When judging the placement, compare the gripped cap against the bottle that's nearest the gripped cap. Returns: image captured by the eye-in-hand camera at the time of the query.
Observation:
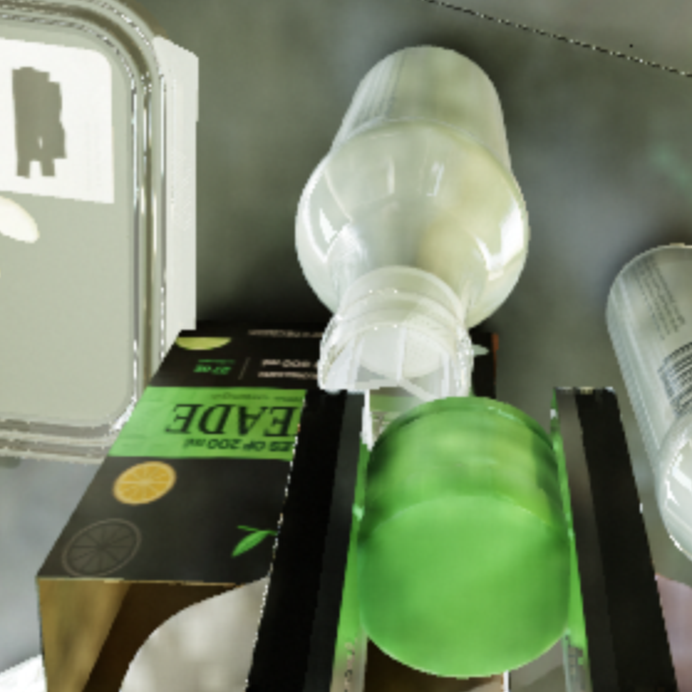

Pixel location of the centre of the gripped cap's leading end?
(464, 479)
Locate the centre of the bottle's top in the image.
(386, 437)
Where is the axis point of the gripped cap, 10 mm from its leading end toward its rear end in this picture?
(464, 540)
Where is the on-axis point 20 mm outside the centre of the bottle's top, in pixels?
(373, 546)
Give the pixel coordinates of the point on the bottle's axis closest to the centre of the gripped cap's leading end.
(378, 501)
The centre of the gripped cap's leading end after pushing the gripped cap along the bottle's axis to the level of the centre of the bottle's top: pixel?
(463, 416)
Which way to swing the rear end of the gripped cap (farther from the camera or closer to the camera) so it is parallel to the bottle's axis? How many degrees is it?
0 deg
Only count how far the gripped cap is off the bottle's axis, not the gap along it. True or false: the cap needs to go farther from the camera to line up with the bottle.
True
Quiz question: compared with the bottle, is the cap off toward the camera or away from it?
Toward it
